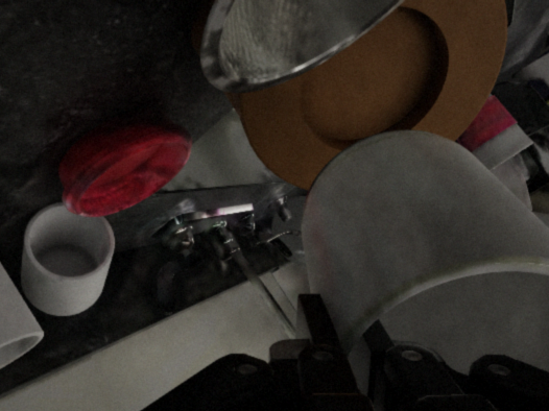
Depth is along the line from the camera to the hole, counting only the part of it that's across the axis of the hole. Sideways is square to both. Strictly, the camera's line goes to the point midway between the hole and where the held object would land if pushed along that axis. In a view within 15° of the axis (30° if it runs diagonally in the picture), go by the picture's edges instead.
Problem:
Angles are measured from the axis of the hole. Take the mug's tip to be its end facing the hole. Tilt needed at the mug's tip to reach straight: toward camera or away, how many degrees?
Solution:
Toward, 13°
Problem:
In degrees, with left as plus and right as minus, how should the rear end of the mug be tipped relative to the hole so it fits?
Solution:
-2°
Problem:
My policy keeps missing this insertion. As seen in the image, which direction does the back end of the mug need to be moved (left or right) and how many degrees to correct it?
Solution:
Right, 2 degrees
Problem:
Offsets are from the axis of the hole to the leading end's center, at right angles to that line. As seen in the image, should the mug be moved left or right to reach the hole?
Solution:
Right
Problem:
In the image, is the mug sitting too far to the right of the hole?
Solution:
No
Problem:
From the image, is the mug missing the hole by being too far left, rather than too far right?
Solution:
Yes
